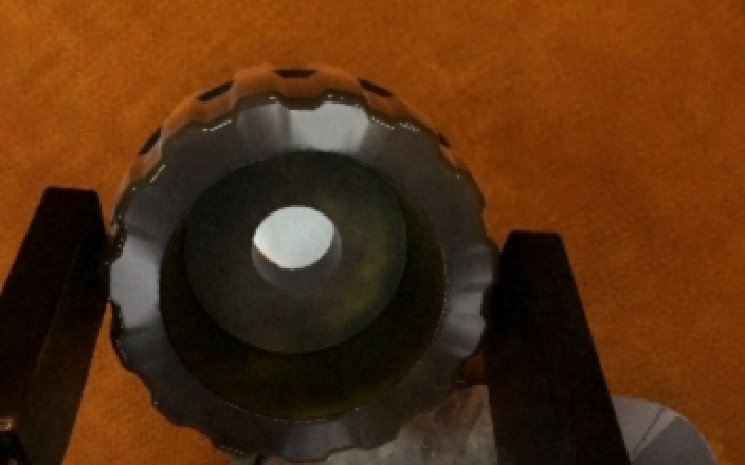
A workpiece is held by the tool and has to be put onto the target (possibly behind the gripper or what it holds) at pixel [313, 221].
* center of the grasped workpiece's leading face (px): x=292, y=228
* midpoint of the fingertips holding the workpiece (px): x=310, y=228
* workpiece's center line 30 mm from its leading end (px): x=304, y=288
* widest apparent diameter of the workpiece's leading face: 329 px
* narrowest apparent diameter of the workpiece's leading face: 313 px
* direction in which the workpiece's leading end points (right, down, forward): [-0.07, -0.24, 0.97]
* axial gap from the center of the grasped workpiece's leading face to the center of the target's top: 7.9 mm
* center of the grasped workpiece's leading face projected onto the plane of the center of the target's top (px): x=297, y=214
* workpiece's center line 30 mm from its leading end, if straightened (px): x=266, y=300

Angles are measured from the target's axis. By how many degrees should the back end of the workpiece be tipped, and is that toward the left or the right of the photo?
9°, toward the left.

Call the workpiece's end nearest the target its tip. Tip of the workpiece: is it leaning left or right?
Left.

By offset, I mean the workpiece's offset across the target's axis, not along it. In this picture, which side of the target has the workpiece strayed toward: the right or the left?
It has strayed toward the left.

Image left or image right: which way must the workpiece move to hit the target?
Image right

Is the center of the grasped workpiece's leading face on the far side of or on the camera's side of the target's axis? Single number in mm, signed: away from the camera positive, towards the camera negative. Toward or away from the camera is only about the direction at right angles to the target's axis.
-0.3

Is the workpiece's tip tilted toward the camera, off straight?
No.

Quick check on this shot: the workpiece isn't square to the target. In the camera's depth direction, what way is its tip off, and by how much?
Away from the camera, 7°
